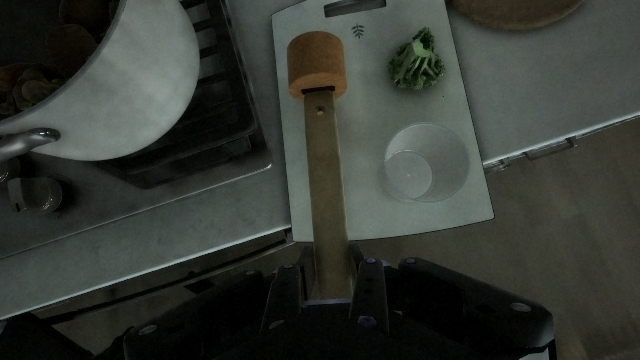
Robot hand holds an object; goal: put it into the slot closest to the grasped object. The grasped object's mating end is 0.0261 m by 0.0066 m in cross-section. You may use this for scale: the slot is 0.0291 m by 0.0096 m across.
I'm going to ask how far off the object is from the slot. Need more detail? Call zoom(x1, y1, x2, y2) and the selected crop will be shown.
zoom(230, 50, 390, 210)
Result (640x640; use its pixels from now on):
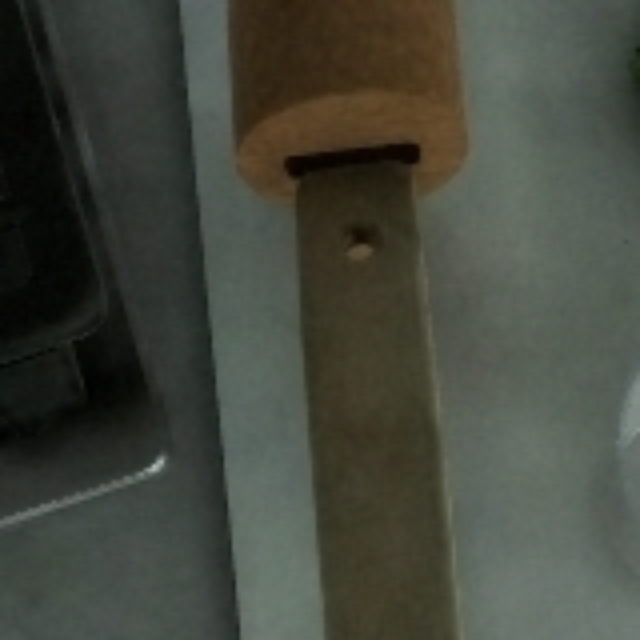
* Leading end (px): (353, 170)
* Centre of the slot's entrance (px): (352, 160)
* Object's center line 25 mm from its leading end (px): (361, 271)
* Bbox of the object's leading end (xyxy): [302, 155, 404, 184]
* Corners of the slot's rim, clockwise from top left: (280, 157), (420, 140), (422, 164), (288, 179)
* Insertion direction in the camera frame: [-0.07, -0.98, 0.17]
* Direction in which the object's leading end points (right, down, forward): [-0.07, -0.95, 0.32]
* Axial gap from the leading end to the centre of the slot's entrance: 1 mm
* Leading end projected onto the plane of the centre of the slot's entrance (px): (353, 167)
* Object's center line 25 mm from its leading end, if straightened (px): (361, 280)
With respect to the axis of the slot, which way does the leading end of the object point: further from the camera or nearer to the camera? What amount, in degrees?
9° further
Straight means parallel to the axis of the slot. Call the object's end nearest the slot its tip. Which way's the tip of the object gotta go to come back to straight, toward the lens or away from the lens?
Toward
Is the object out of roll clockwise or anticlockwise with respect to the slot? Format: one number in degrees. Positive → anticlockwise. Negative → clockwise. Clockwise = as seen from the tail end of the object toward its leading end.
0
